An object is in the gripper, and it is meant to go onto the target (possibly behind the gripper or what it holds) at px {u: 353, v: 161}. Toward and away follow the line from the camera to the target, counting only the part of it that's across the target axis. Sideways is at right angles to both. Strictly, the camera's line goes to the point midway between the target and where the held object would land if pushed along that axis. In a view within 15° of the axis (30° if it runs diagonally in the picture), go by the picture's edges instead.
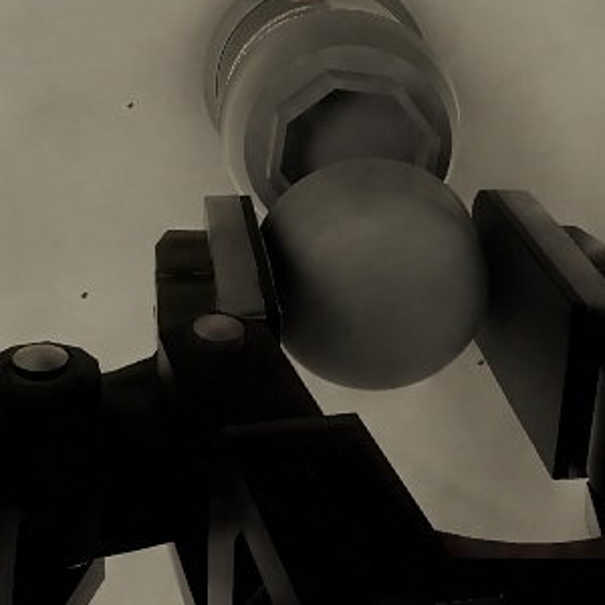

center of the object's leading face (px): (364, 263)
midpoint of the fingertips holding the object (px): (357, 259)
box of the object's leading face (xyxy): [252, 158, 478, 361]
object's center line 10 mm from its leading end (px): (379, 297)
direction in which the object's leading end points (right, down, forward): [0.02, -0.32, 0.95]
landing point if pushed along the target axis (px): (355, 239)
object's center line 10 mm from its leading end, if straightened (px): (374, 288)

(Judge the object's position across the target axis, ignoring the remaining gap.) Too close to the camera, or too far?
Too far.

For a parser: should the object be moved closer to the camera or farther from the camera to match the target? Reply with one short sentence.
It should be moved closer to the camera.

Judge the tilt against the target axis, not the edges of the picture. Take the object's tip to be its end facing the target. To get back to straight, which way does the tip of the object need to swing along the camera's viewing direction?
Away from the camera
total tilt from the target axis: 8 degrees
